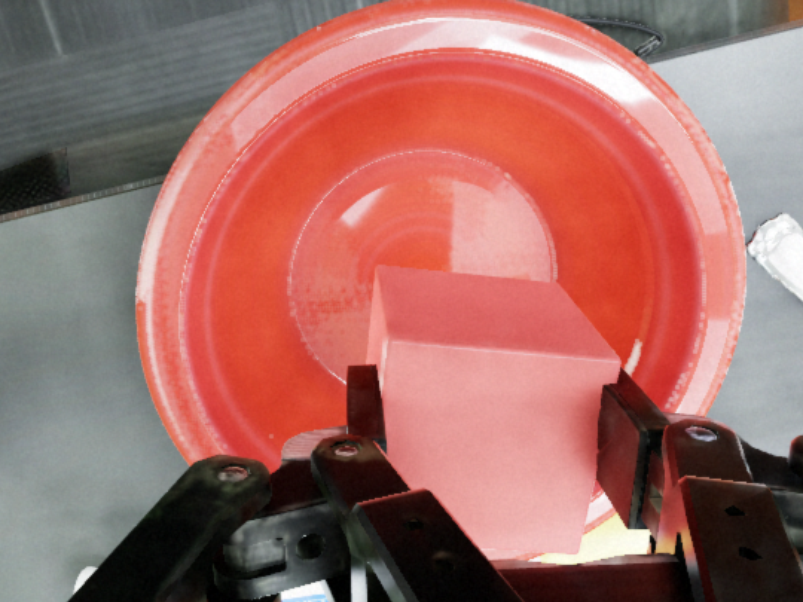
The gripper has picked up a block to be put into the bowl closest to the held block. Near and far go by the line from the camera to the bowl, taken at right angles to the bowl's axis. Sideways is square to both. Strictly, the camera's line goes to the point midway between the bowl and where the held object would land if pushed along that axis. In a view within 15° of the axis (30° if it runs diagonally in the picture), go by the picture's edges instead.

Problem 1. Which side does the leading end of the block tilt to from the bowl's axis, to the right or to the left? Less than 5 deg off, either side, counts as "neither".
neither
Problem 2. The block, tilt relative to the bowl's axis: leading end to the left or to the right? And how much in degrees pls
Right, 1 deg
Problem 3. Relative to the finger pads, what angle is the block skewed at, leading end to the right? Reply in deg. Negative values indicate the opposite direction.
0
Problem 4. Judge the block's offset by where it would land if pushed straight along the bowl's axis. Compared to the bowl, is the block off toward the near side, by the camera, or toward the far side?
Toward the near side, 0.7 mm.
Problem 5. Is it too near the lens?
Yes
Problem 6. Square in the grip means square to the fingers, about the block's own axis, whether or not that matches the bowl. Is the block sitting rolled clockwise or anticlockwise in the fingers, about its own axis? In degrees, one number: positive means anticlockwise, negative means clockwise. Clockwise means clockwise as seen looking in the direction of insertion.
-8
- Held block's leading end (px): (455, 357)
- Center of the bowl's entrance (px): (442, 334)
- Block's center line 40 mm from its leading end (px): (484, 428)
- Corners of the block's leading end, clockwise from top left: (376, 263), (564, 282), (527, 443), (354, 427)
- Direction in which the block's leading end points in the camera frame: [-0.01, -0.38, 0.93]
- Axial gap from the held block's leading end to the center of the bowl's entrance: 20.5 mm
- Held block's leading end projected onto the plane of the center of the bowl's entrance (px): (444, 331)
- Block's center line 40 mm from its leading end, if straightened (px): (485, 427)
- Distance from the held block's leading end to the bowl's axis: 1.1 mm
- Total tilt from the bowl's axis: 1 deg
